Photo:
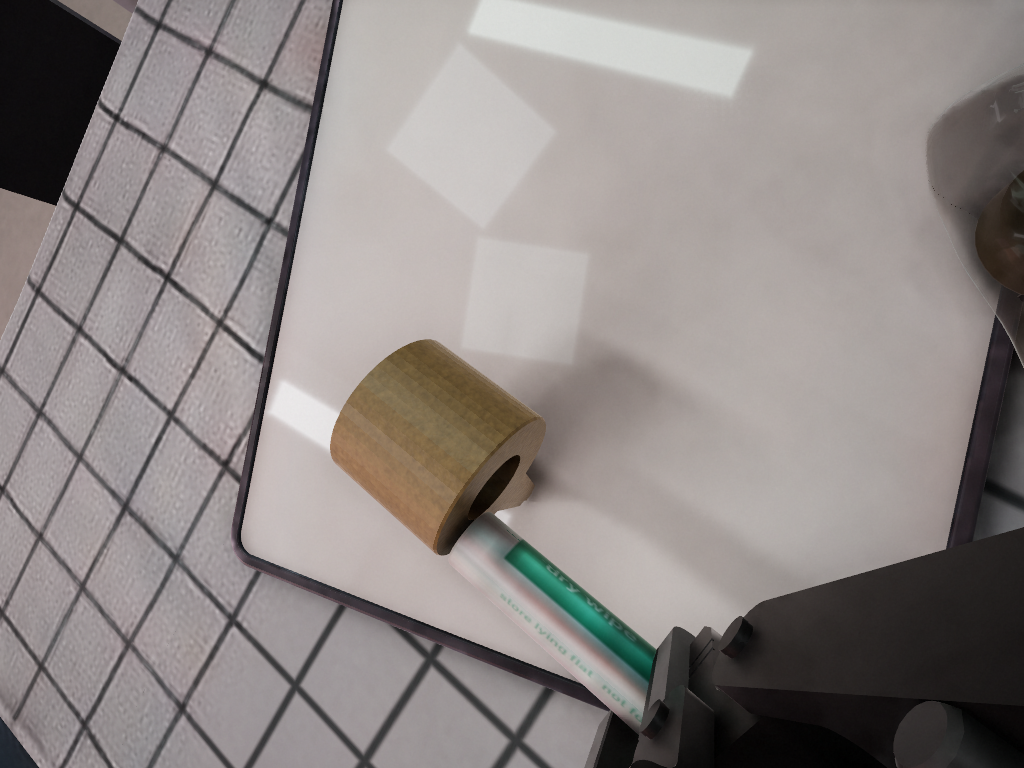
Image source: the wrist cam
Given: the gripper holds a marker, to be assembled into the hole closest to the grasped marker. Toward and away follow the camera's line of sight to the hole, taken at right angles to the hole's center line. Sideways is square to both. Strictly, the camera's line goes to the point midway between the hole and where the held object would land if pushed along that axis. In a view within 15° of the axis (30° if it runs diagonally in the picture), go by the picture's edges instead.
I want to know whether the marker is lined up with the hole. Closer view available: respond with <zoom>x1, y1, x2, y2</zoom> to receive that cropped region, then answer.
<zoom>370, 360, 690, 680</zoom>
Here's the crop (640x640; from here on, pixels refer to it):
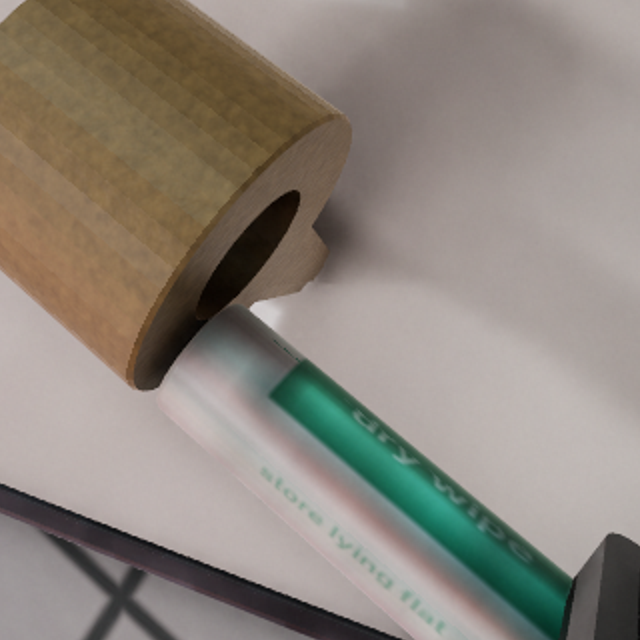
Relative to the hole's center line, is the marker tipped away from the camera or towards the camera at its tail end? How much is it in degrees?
0°
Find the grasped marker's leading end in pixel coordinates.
[194, 349]
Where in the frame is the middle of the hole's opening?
[249, 255]
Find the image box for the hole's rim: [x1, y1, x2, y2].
[195, 190, 300, 320]
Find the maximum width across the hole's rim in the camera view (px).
163
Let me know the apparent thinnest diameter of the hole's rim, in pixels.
37
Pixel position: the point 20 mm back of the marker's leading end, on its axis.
[328, 465]
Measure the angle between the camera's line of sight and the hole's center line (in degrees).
77
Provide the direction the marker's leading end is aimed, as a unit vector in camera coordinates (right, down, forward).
[-0.77, -0.56, 0.31]
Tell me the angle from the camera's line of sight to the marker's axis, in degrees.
78
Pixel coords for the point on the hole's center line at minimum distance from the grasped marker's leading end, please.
[258, 262]
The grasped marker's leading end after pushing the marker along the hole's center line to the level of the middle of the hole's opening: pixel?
[185, 341]
